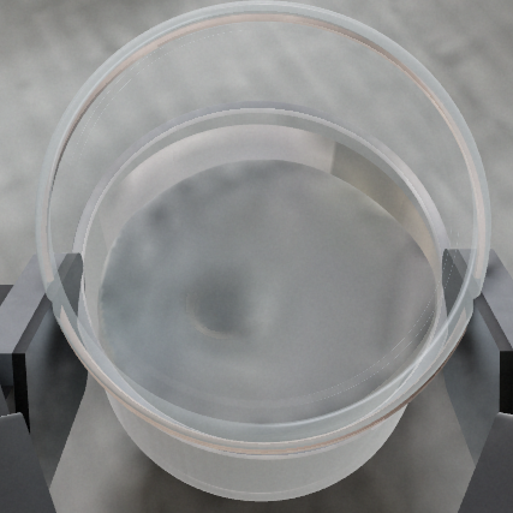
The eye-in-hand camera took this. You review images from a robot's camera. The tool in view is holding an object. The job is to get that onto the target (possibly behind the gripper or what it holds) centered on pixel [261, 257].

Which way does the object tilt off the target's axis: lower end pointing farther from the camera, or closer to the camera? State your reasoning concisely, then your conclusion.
If it were straight, the object would be seen about 28° from end-on
It's seen about 15° from end-on
Its top leans 28 - 15 = 13° closer to the camera, so its lower end points farther from the camera
Final answer: Farther
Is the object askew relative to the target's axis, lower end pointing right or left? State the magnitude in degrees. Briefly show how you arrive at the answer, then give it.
Lower end at [259, 215]
10 mm back along its center line: [258, 195]
If it were straight, that would be at [261, 180]
The difference has a component of 2.7 px left
At about 7.5 px/mm, that's 2.7 / 7.5 = 0.4 mm
Its top leans asin(0.4 / 10) = 2° that way, so its lower end points right
Final answer: Right, 2 degrees
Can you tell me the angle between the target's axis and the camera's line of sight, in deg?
25 degrees
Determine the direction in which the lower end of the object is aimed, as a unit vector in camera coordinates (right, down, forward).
[0.07, 0.40, 0.91]
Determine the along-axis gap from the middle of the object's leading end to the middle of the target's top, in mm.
14.4 mm
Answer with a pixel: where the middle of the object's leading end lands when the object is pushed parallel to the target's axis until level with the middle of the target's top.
[257, 259]
